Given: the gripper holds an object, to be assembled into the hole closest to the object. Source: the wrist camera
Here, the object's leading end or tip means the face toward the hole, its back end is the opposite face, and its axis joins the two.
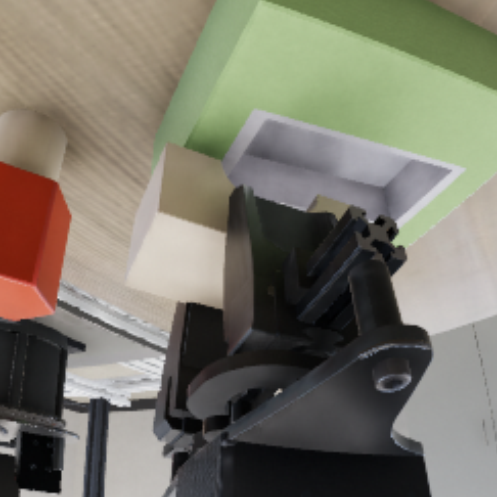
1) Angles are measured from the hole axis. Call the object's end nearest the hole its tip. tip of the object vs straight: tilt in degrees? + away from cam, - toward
+15.2°
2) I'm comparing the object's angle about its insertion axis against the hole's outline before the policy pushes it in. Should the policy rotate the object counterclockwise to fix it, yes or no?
Yes.
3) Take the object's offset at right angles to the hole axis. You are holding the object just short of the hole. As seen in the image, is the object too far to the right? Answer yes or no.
No
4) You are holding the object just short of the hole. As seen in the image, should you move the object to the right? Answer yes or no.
Yes
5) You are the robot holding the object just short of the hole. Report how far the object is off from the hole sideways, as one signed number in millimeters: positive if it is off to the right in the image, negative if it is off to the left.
-29.1 mm
